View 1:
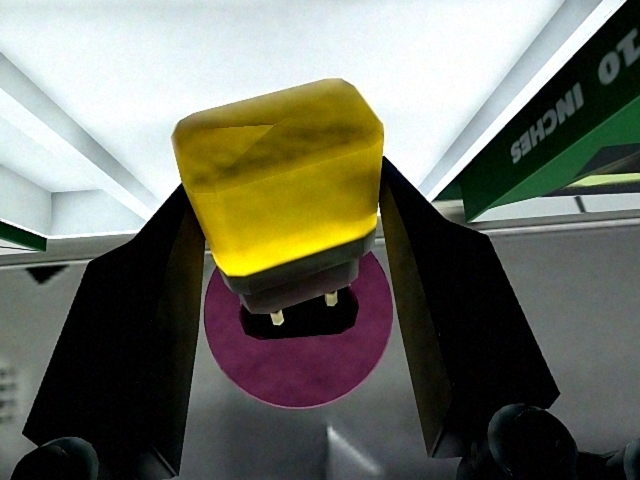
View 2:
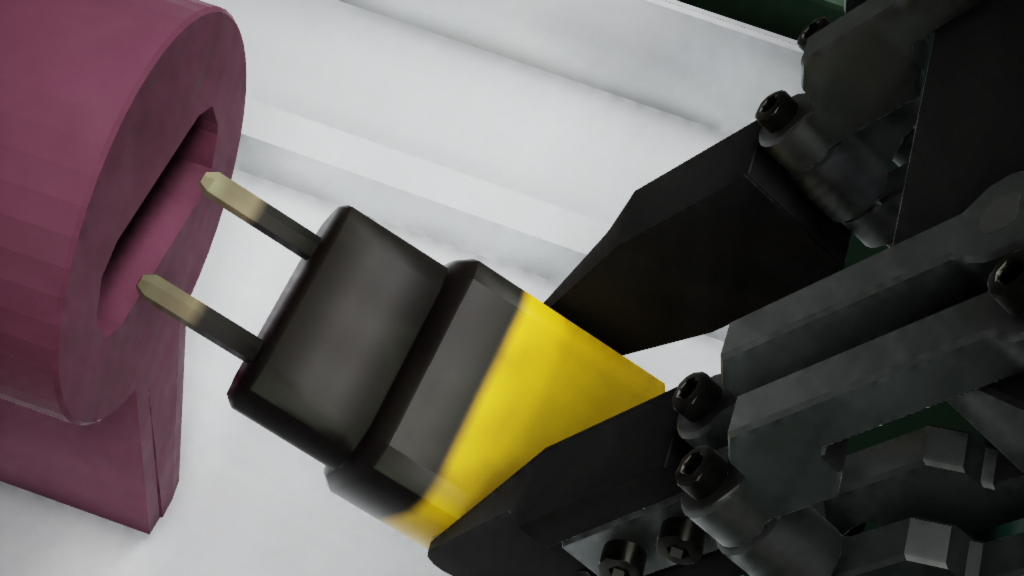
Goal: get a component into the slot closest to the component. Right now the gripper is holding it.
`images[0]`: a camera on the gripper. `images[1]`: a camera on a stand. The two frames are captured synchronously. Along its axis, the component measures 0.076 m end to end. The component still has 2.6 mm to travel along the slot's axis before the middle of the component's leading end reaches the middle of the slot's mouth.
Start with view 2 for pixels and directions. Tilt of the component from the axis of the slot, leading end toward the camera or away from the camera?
toward
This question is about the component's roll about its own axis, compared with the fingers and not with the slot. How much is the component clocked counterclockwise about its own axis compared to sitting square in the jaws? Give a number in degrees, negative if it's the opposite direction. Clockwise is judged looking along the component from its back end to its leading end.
16
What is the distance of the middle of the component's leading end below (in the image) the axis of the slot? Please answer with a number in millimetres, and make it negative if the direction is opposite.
0.7
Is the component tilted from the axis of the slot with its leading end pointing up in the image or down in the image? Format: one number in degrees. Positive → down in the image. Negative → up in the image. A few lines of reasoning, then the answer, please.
Leading end at (171,228)
50 mm back along its center line: (461,410)
If it were straight, that would be at (507,343)
The difference has a component of 81.9 px down in the image
At about 7.0 px/mm, that's 81.9 / 7.0 = 11.7 mm
Its back end leans asin(11.7 / 50) = 14° that way, so its leading end points up in the image
Final answer: -14
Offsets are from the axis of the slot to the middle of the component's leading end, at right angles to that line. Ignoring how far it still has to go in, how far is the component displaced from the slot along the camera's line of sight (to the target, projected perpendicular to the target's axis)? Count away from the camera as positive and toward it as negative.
-2.4 mm
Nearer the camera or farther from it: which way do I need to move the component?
Farther from it.
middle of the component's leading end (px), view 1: (305,312)
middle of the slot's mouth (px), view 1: (298,309)
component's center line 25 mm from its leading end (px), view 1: (298,271)
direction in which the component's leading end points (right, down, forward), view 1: [0.05, 0.59, 0.81]
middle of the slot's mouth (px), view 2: (160,219)
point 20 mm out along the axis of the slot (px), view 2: (292,264)
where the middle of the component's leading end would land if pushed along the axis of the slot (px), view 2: (154,222)
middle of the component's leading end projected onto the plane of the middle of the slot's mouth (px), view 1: (305,313)
